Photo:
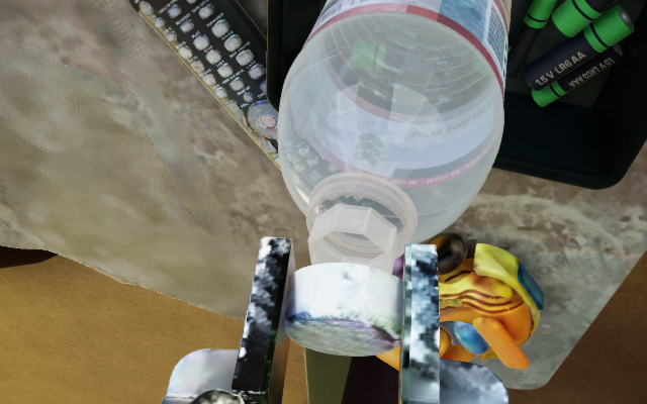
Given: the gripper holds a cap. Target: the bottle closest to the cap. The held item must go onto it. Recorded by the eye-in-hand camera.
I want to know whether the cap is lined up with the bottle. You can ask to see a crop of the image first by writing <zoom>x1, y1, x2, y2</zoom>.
<zoom>220, 140, 470, 390</zoom>
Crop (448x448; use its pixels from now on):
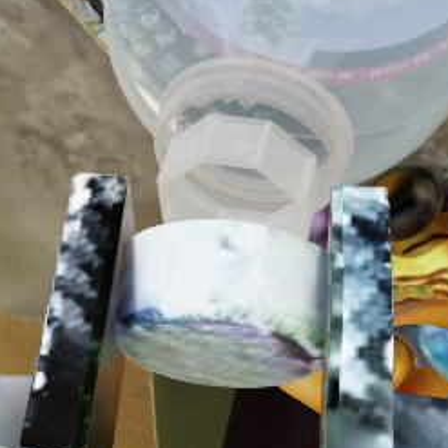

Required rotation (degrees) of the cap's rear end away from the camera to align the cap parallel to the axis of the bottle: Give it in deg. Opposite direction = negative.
-12

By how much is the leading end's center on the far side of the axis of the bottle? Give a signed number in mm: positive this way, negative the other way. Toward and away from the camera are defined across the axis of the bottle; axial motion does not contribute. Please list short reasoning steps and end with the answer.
Leading end at (228, 268), bottle at (232, 210)
Gap along the axis ≈ 14.3 mm
Pushed straight on, it lands at (252, 181)
Its miss has a component of 33.1 px nearer to the camera
Scale that way ≈ 4.9 px/mm
Offset = 33.1 / 4.9 = 6.8 mm
Answer: -6.8
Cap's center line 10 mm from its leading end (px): (221, 346)
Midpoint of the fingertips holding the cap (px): (232, 234)
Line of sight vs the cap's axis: 66 degrees
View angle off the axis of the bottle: 51 degrees
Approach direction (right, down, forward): [0.24, -0.69, 0.68]
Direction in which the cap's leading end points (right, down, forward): [0.10, -0.85, 0.52]
